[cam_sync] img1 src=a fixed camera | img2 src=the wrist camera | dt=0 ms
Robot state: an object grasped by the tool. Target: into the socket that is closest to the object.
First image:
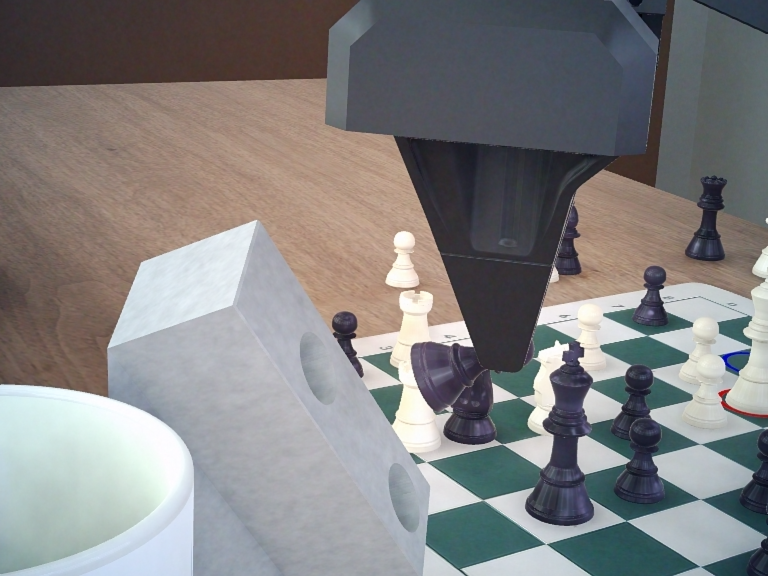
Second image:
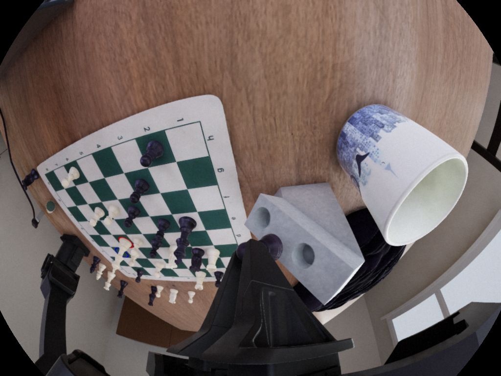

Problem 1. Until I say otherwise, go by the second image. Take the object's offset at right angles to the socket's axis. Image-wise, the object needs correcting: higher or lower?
Lower
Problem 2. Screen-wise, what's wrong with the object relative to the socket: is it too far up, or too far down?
It's too far up on the screen.
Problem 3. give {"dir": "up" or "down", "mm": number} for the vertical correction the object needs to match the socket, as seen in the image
{"dir": "down", "mm": 10.5}
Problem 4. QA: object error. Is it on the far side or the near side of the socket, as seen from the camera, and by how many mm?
Far side, 9.0 mm
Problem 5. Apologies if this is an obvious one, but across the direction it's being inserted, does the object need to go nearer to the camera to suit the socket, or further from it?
nearer
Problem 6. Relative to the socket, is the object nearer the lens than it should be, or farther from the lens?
Farther
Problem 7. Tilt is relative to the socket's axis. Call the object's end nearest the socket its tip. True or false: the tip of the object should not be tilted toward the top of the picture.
True
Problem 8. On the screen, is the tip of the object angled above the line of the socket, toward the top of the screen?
Yes
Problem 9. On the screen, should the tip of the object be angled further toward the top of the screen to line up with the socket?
No
